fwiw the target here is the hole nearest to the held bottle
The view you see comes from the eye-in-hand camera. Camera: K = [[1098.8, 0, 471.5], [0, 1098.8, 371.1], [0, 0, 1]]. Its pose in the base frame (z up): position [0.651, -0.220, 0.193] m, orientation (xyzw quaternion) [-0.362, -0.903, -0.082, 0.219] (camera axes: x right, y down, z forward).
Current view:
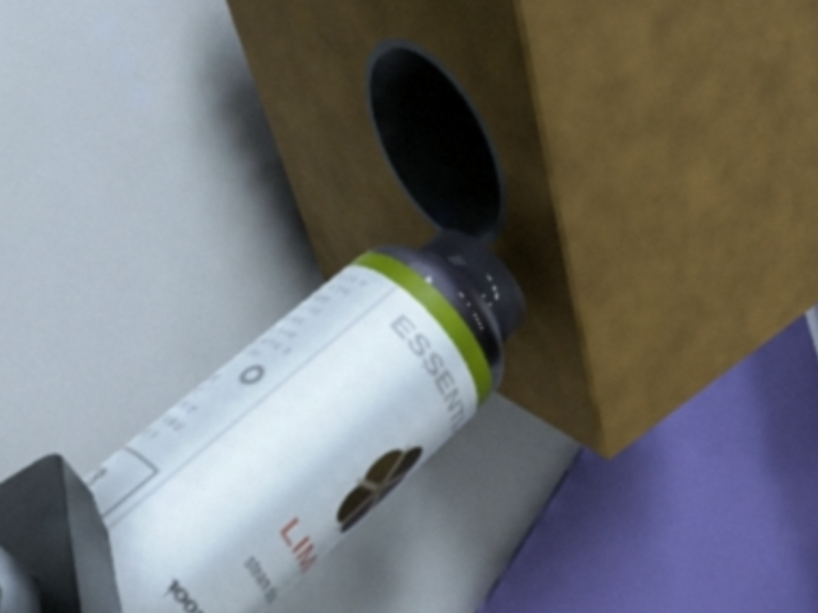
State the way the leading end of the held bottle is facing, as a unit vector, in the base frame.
[-1.00, 0.09, -0.04]
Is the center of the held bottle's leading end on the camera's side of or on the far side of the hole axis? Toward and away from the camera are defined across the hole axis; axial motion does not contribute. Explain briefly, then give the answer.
Leading end at [479, 281], hole at [432, 147]
Gap along the axis ≈ 6.0 mm
Pushed straight in, it lands at [514, 259]
Its miss has a component of 16.4 px towards the camera
Scale that way ≈ 3.64 px/mm
Offset = 16.4 / 3.64 = 4.5 mm
=> Camera's side
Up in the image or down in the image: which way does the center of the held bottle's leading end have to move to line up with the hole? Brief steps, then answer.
Leading end at [479, 281], hole at [432, 147]
Gap along the axis ≈ 6.0 mm
Pushed straight in, it lands at [514, 259]
Its miss has a component of 137.9 px down in the image
Scale that way ≈ 7.79 px/mm
Offset = 137.9 / 7.79 = 17.7 mm
=> Up
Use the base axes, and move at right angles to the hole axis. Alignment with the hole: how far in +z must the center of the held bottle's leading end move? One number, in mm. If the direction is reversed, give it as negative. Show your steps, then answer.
Move down in the image ≈ -17.7 mm, along [0.23, 0.97, 0.10]
Move away from the camera ≈ 4.5 mm, along [0.02, 0.10, -0.99]
z: -17.7 × 0.1 + 4.5 × -0.99 = -6.2 mm
=> -6.2
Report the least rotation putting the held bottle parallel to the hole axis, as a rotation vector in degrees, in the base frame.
[1, 2, -8]
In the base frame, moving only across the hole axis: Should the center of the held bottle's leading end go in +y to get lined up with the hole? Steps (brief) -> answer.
Move down in the image ≈ -17.7 mm, along [0.23, 0.97, 0.10]
Move away from the camera ≈ 4.5 mm, along [0.02, 0.10, -0.99]
y: -17.7 × 0.97 + 4.5 × 0.1 = -16.7 mm
=> No
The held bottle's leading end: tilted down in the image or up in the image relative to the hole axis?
Up
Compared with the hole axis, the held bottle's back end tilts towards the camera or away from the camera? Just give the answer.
Towards
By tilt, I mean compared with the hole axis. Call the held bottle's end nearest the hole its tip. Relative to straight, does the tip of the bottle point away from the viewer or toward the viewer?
away
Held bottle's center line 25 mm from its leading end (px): [335, 406]
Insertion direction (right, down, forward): [0.77, -0.51, 0.40]
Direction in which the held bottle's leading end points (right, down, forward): [0.68, -0.62, 0.40]
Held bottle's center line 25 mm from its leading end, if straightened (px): [316, 382]
